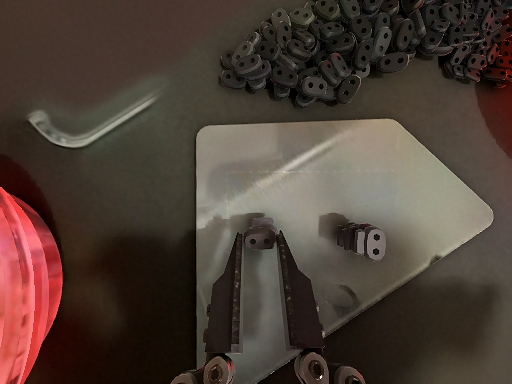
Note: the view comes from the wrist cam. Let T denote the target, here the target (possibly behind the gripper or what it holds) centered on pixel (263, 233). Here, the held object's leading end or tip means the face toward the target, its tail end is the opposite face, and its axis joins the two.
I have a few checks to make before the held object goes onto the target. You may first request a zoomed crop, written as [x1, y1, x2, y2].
[200, 200, 300, 300]
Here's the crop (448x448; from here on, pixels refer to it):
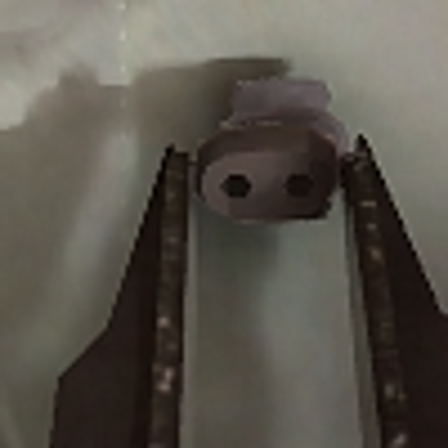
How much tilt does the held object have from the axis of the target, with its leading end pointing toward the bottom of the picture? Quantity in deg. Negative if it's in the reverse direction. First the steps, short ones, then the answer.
Leading end at [265, 156]
10 mm back along its center line: [268, 197]
If it were straight, that would be at [267, 166]
The difference has a component of 32.6 px toward the bottom of the picture
At about 7.26 px/mm, that's 32.6 / 7.26 = 4.5 mm
Its tail end leans asin(4.5 / 10) = 27° that way, so its leading end points toward the top of the picture
Final answer: -27
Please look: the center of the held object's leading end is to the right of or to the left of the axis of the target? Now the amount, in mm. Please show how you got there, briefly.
Leading end at [265, 156], target at [284, 151]
Gap along the axis ≈ 6.3 mm
Pushed straight on, it lands at [265, 151]
Its miss has a component of 19.0 px to the left
Scale that way ≈ 6.27 px/mm
Offset = 19.0 / 6.27 = 3.0 mm
Final answer: Left, 3.0 mm
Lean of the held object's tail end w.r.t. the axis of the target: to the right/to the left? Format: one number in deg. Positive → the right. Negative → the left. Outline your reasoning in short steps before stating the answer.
Leading end at [265, 156]
10 mm back along its center line: [268, 197]
If it were straight, that would be at [267, 166]
The difference has a component of 1.1 px to the right
At about 7.12 px/mm, that's 1.1 / 7.12 = 0.2 mm
Its tail end leans asin(0.2 / 10) = 1° that way, so its leading end points to the left
Final answer: 1
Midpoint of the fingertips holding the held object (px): [265, 141]
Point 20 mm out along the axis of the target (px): [290, 171]
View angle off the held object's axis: 35°
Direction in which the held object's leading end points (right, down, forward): [-0.02, -0.37, 0.93]
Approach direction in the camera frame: [0.00, 0.09, 1.00]
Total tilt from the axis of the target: 27°
